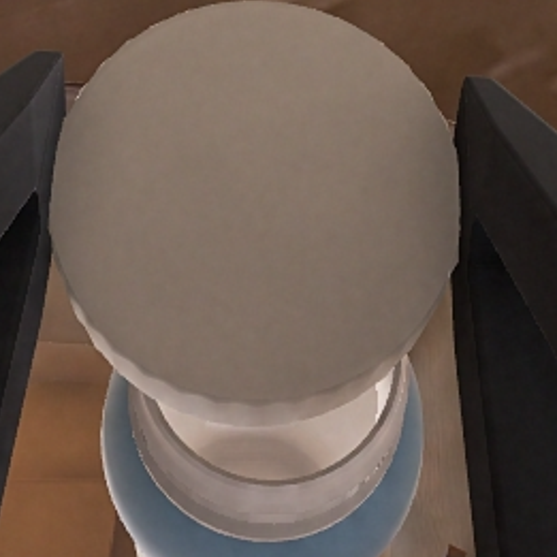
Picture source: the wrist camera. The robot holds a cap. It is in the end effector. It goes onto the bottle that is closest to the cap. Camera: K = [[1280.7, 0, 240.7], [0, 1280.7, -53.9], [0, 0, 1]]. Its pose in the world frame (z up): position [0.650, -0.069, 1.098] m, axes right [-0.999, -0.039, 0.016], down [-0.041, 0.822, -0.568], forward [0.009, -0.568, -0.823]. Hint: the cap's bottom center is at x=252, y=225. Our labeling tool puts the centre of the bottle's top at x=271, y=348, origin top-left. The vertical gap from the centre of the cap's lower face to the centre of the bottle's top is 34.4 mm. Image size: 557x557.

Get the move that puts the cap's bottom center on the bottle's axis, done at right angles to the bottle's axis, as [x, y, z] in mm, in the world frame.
[-3.2, 2.3, 0.0]
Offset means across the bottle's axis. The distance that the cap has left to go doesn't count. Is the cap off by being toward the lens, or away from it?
Away from the lens, 2.1 mm.
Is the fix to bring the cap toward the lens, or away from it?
Toward the lens, 2.1 mm.
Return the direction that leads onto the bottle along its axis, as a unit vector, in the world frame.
[0.00, 0.00, -1.00]
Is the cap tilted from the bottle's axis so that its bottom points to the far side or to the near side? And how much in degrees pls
far side, 6°
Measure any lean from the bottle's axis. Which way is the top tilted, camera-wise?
Toward the camera.
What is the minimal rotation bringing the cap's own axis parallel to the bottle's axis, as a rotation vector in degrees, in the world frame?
[6, 0, 0]
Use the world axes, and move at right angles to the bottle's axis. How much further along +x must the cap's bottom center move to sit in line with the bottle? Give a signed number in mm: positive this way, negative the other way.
-3.2
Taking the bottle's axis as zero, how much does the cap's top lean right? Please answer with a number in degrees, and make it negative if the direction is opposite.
0
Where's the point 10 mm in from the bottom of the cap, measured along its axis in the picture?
x=255, y=196
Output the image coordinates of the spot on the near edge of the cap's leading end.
x=234, y=427
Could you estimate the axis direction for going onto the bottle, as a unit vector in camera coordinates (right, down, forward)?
[-0.02, 0.57, 0.82]
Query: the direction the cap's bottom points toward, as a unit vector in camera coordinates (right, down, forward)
[-0.01, 0.48, 0.88]
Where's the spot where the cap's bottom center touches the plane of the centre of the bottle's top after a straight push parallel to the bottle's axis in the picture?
x=246, y=329
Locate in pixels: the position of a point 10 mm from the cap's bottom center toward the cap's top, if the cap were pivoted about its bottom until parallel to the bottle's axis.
x=255, y=186
